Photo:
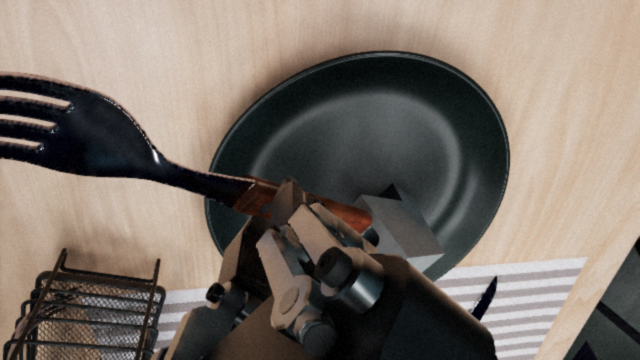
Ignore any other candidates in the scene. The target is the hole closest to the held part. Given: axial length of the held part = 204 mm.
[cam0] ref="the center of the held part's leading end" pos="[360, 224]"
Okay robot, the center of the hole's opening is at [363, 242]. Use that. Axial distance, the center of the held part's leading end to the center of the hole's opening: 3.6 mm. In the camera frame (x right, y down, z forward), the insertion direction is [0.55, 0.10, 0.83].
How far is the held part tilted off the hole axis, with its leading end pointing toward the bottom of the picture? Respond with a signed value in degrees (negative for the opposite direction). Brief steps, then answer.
Leading end at [360, 224]
50 mm back along its center line: [312, 211]
If it were straight, that would be at [308, 222]
The difference has a component of 10.7 px toward the top of the picture
At about 2.18 px/mm, that's 10.7 / 2.18 = 4.9 mm
Its rear end leans asin(4.9 / 50) = 6° that way, so its leading end points toward the bottom of the picture
Answer: 6
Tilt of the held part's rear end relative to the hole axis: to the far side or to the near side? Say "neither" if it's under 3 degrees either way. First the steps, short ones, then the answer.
If it were straight, the held part would be seen about 28° from end-on
It's seen about 27° from end-on
Its rear end leans 28 - 27 = 1° to the near side, so its leading end points to the far side
Answer: neither
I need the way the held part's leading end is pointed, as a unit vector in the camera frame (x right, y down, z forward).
[0.52, 0.20, 0.83]
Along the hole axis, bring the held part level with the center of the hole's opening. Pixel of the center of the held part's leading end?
[363, 224]
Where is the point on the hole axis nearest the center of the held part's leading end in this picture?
[360, 242]
